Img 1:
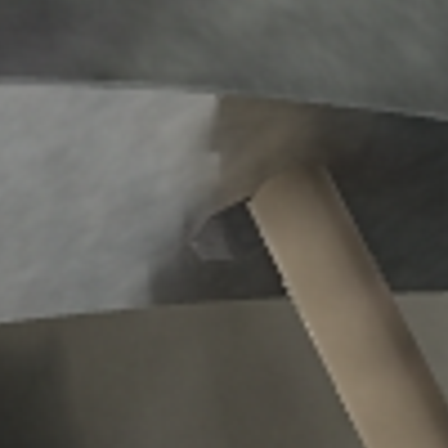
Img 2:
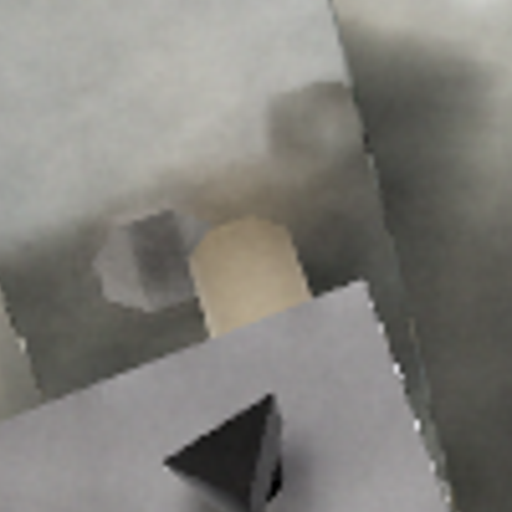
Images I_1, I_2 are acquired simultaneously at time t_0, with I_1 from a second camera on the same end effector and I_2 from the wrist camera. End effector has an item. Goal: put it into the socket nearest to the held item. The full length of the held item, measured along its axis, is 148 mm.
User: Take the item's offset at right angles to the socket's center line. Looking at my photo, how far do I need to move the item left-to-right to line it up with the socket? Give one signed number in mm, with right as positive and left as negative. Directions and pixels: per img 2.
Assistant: -8 mm
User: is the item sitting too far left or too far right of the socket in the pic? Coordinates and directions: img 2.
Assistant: too far right
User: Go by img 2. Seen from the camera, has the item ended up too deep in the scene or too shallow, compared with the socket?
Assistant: Too deep
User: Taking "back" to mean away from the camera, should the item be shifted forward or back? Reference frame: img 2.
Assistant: forward
